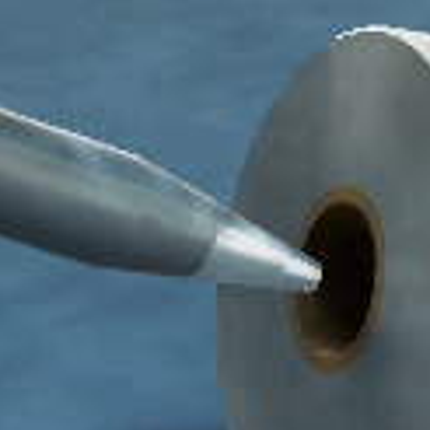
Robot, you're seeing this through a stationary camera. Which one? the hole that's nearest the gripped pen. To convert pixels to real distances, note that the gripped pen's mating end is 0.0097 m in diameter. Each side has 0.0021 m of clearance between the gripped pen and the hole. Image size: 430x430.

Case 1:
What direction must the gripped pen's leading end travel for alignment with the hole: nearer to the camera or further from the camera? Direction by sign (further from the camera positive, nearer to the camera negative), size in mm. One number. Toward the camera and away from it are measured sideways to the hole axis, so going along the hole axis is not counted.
0

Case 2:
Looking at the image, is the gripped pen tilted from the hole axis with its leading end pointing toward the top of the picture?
No

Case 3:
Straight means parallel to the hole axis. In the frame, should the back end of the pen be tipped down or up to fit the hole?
down

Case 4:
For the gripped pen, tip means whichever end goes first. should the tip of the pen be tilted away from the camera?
no

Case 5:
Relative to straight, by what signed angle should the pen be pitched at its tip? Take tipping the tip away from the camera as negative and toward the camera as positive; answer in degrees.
+4°
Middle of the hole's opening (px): (335, 278)
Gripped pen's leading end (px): (312, 276)
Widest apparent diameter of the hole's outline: 157 px
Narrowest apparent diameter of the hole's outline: 78 px
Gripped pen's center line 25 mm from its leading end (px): (65, 194)
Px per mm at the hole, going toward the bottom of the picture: 11.2
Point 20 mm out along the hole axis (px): (126, 260)
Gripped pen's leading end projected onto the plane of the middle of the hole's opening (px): (336, 279)
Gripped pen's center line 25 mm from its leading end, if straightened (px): (41, 253)
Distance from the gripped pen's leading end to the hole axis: 0 mm
